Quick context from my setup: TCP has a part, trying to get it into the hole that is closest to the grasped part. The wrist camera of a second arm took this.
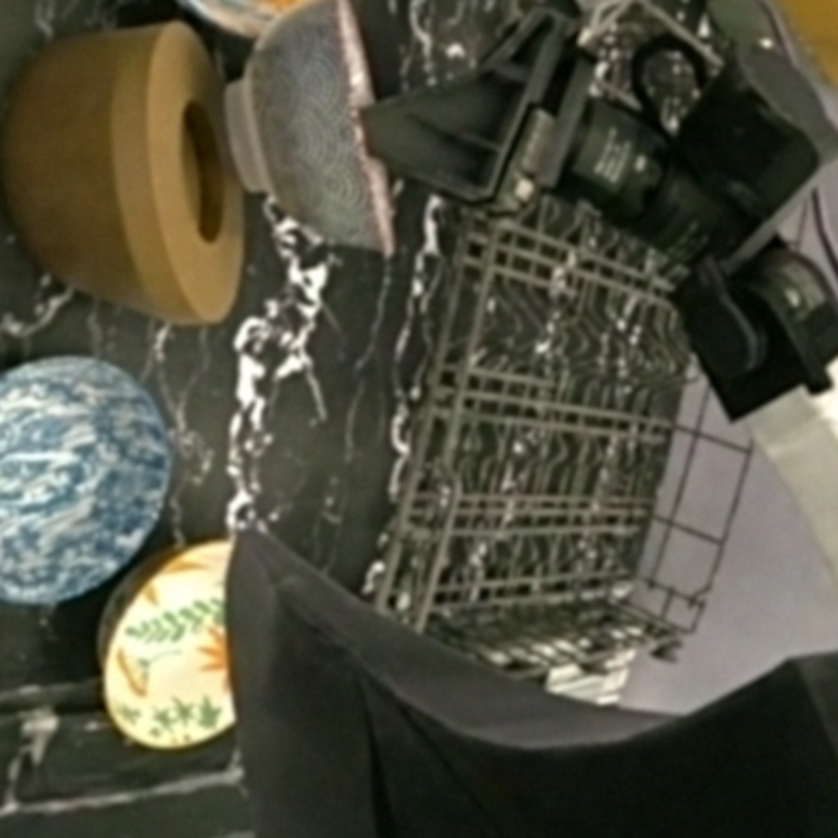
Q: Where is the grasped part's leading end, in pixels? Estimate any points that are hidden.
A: (239, 137)
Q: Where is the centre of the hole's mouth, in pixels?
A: (203, 171)
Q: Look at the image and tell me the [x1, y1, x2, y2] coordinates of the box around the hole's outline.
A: [178, 98, 224, 243]
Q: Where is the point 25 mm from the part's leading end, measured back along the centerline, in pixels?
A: (294, 128)
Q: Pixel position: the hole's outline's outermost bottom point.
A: (212, 243)
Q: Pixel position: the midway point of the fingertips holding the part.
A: (342, 107)
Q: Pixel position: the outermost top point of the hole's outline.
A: (192, 98)
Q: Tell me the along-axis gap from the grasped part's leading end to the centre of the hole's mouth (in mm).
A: 14
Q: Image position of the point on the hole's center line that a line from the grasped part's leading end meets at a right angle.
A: (233, 167)
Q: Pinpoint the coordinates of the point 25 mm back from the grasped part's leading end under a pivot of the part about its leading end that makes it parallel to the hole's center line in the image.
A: (294, 131)
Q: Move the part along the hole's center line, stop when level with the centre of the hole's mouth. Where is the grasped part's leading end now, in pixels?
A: (209, 141)
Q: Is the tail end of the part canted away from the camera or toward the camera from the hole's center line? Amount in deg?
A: 3 deg away
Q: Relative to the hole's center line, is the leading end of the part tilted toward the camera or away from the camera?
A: Toward
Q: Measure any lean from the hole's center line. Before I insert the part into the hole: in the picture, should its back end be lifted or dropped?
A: Dropped
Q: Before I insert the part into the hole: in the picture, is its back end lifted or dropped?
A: Lifted
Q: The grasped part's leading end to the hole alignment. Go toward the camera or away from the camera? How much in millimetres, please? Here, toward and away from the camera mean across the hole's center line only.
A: Can't tell exactly from this view: somewhere between 29 mm toward and 15 mm toward. I'd look again from closer, or from another side.
